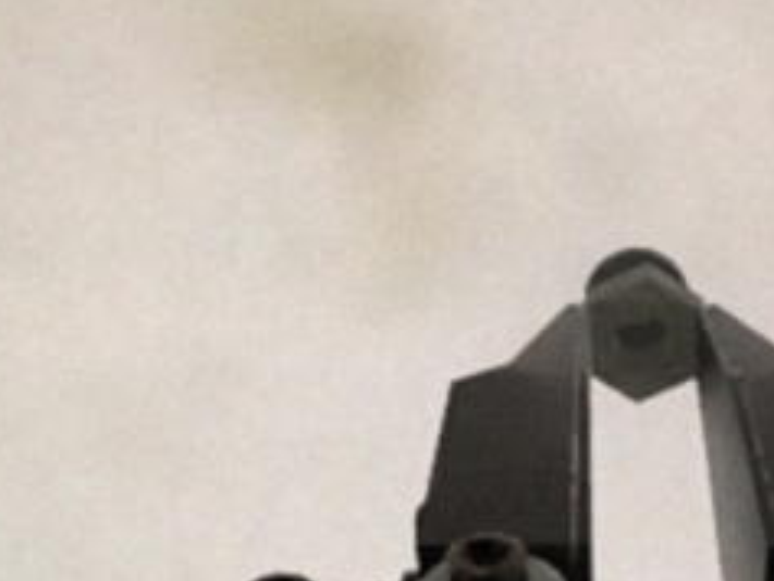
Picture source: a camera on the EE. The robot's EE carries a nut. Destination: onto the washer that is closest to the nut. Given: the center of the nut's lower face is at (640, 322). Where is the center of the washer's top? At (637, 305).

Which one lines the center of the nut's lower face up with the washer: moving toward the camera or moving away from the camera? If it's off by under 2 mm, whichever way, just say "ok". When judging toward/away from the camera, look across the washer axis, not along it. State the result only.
ok

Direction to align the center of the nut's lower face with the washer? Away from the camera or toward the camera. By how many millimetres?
Toward, 1.5 mm

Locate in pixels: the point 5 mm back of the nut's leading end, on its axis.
(643, 339)

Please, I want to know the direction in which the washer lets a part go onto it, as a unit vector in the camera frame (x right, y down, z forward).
[0.05, -0.40, 0.91]

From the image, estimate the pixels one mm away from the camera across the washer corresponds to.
7.7

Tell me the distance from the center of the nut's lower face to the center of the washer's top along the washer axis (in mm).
1.8 mm

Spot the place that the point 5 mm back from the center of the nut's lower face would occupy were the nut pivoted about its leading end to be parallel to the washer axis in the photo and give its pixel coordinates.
(642, 338)

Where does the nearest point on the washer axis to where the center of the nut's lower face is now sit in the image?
(637, 311)

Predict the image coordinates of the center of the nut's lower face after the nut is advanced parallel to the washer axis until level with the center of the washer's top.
(640, 316)
